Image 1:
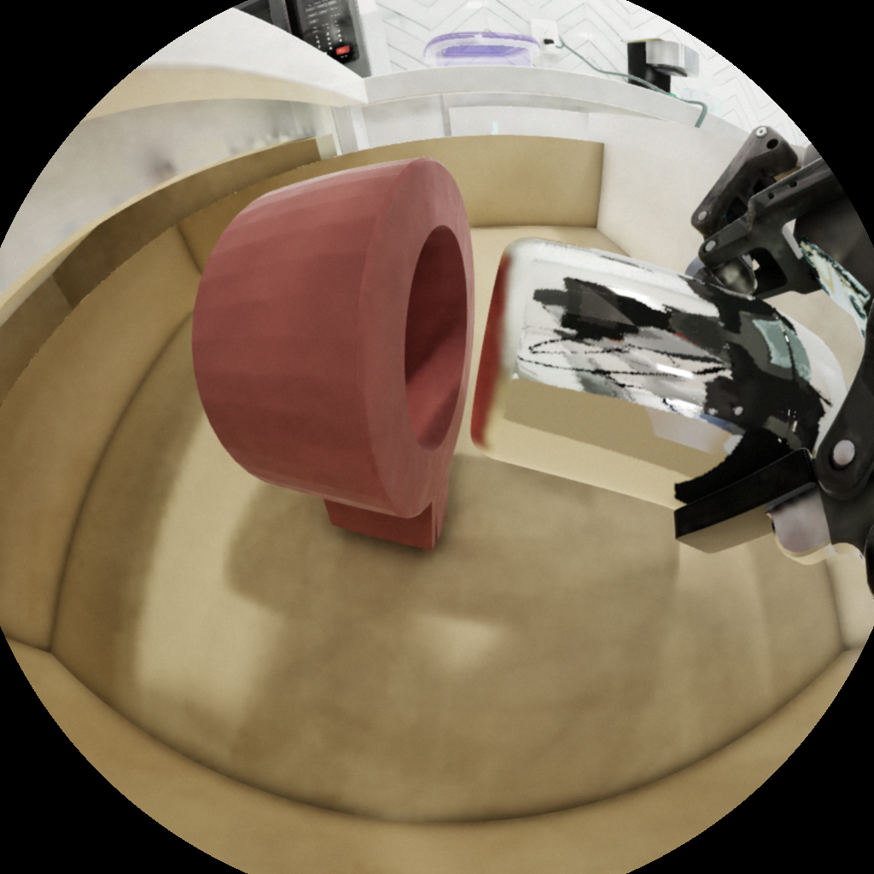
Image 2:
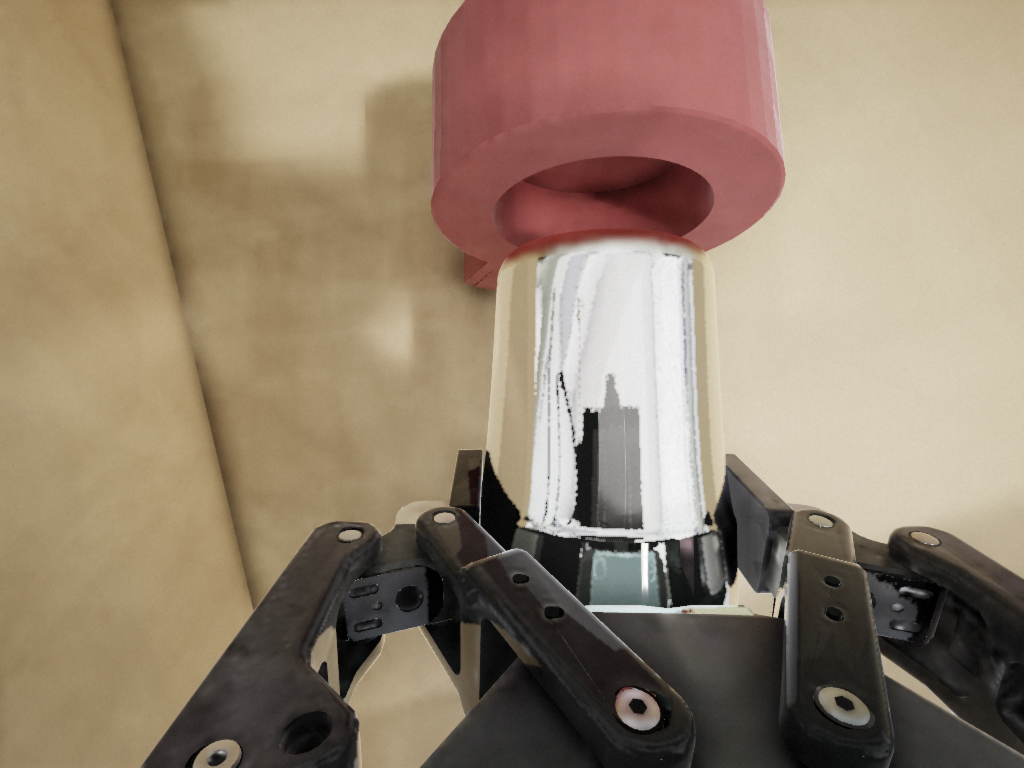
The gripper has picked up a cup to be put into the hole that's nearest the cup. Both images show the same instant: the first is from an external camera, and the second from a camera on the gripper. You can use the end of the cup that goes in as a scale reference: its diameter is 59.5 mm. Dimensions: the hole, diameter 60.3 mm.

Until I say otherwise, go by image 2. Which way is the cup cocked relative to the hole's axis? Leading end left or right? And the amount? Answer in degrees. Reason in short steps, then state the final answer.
Leading end at (602, 257)
50 mm back along its center line: (601, 439)
If it were straight, that would be at (610, 438)
The difference has a component of 8.4 px left
At about 3.8 px/mm, that's 8.4 / 3.8 = 2.2 mm
Its rear end leans asin(2.2 / 50) = 3° that way, so its leading end points right
=> Right, 3°

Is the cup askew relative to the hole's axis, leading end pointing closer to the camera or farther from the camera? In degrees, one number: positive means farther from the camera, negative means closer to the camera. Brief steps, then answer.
If it were straight, the cup would be seen about 68° from end-on
It's seen about 74° from end-on
Its rear end leans 74 - 68 = 6° farther from the camera, so its leading end points closer to the camera
=> -6
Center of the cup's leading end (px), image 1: (490, 343)
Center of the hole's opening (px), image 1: (445, 339)
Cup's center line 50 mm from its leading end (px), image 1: (663, 386)
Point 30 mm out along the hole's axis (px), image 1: (559, 350)
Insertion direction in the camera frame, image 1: [-0.96, -0.14, 0.24]
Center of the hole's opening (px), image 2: (599, 217)
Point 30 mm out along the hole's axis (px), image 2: (604, 321)
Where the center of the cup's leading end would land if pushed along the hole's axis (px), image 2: (600, 218)
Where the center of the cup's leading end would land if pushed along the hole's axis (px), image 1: (446, 339)
